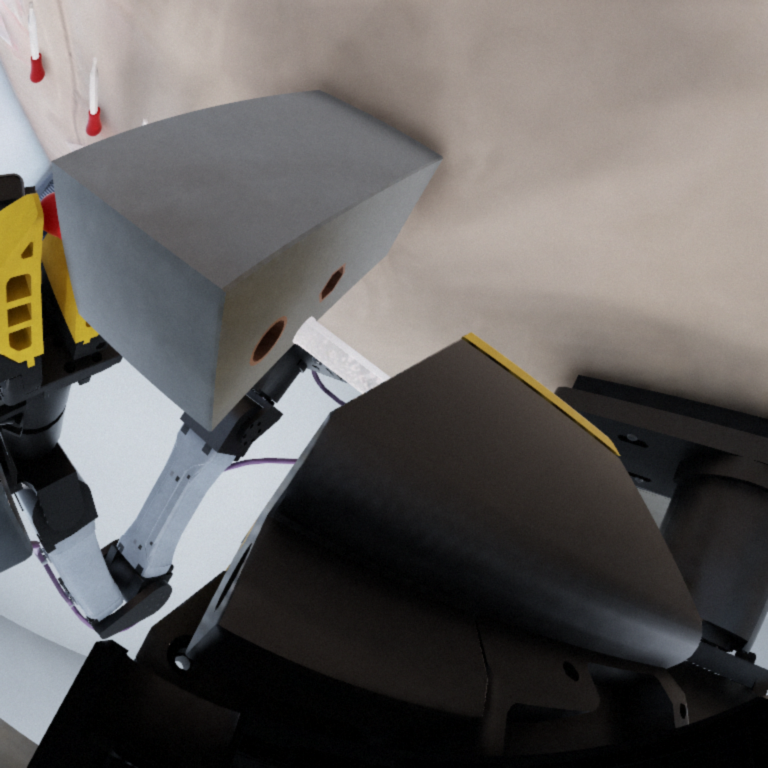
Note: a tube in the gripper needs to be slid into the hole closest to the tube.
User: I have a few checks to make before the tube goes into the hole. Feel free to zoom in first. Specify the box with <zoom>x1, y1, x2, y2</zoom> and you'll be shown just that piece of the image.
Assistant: <zoom>190, 200, 420, 430</zoom>
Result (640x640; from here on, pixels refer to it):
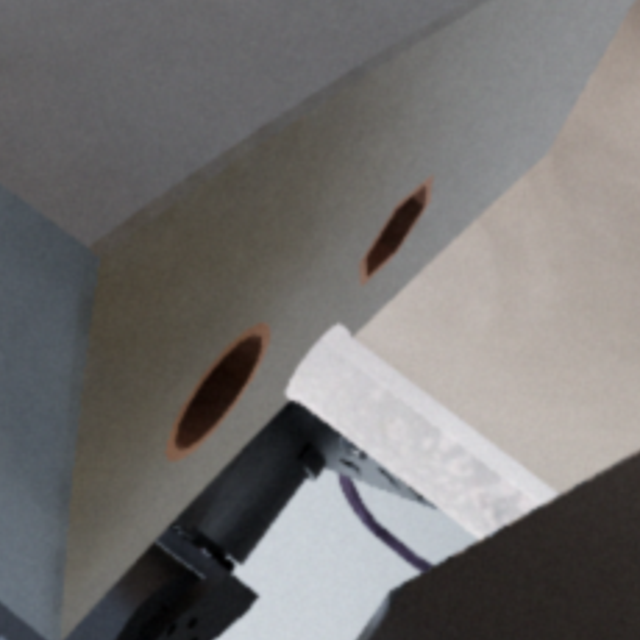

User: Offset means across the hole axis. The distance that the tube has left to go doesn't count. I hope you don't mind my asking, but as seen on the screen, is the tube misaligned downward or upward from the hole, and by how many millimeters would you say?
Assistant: Upward, 6.5 mm

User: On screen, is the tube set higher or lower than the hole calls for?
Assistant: higher

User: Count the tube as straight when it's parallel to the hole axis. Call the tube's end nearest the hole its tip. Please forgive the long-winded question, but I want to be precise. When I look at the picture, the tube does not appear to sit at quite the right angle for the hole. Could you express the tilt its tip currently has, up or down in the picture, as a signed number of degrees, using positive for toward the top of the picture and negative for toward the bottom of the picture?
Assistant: +2°

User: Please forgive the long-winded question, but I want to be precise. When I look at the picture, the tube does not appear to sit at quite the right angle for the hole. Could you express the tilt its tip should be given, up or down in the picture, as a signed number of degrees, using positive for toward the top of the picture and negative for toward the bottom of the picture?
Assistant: -2°

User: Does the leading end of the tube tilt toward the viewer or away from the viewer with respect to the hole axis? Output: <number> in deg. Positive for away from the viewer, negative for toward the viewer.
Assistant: -2

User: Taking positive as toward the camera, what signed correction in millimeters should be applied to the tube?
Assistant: +4.0 mm

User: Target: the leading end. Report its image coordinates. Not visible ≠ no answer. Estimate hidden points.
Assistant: (313, 360)

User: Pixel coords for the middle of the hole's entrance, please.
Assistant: (219, 392)

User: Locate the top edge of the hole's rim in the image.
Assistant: (260, 335)

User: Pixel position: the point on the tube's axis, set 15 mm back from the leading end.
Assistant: (459, 471)

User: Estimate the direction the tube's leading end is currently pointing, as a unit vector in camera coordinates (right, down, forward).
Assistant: [-0.79, -0.61, -0.07]

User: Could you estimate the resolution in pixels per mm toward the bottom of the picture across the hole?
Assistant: 12.8

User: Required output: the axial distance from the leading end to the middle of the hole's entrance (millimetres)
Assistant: 3.8

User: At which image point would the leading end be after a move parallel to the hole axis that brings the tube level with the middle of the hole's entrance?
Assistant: (277, 333)

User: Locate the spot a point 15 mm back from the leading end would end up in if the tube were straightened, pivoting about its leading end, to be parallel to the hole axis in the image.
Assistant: (462, 466)
